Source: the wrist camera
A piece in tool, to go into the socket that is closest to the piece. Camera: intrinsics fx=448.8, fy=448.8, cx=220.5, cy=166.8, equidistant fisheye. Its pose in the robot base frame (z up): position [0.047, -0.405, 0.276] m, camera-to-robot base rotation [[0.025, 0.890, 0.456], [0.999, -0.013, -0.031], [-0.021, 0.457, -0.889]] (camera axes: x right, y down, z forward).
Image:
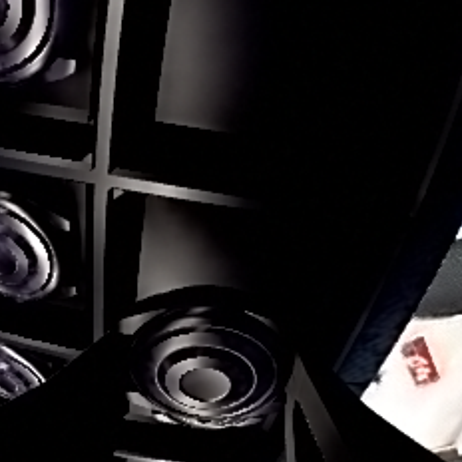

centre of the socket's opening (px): (238, 311)
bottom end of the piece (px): (208, 346)
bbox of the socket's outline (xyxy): [104, 187, 406, 387]
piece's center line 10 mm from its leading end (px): (206, 376)
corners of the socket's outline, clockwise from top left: (108, 187), (406, 233), (327, 387), (104, 360)
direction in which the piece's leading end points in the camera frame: [0.03, -0.36, 0.93]
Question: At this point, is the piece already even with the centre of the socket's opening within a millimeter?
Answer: no
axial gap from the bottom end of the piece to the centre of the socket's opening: 9 mm
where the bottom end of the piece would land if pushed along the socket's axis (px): (210, 319)
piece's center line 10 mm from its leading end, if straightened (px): (206, 379)
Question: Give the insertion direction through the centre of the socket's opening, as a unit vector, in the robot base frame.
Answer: [0.00, 0.00, -1.00]
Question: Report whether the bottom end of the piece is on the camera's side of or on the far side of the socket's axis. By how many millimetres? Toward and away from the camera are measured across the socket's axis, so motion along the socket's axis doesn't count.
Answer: 3 mm to the far side
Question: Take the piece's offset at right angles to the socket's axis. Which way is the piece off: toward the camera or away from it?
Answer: Away from the camera, 3 mm.
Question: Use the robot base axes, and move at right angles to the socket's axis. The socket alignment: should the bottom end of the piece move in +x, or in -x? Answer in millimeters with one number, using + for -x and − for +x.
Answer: +3
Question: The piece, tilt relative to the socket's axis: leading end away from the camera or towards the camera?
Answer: away
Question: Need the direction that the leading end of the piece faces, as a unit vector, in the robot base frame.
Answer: [0.10, 0.00, -0.99]
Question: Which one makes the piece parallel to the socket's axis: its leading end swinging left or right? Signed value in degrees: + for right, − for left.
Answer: 0
